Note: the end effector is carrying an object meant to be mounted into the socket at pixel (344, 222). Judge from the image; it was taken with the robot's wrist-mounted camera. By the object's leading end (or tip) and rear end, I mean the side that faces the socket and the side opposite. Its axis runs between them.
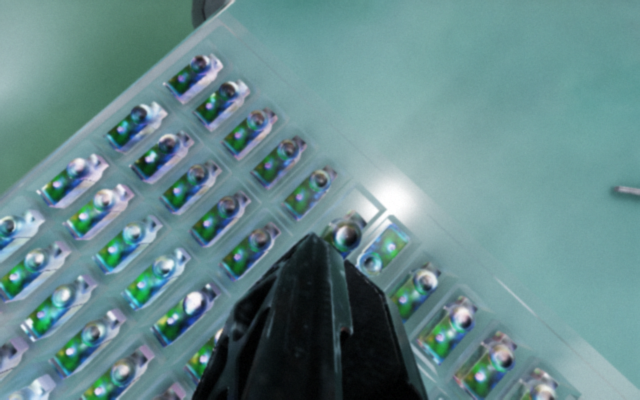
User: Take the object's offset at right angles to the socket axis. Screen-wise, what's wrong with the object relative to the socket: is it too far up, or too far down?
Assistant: It's too far down on the screen.
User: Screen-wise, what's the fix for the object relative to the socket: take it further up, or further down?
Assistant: Take it further up on the screen.
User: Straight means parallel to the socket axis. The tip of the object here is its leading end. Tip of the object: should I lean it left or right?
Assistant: Right.
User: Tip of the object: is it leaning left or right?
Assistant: Left.
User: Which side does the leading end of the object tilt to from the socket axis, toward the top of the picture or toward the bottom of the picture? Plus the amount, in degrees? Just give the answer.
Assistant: Up, 14°
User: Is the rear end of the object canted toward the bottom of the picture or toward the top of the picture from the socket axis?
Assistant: Down
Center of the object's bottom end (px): (329, 243)
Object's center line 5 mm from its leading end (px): (332, 246)
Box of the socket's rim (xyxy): [300, 180, 387, 267]
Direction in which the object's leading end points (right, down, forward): [-0.26, -0.08, 0.96]
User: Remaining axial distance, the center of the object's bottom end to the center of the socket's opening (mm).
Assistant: Unclear from nearly end-on: probably 16 to 30 mm. A side view would settle it.
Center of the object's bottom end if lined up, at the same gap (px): (349, 218)
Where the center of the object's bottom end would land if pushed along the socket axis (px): (327, 242)
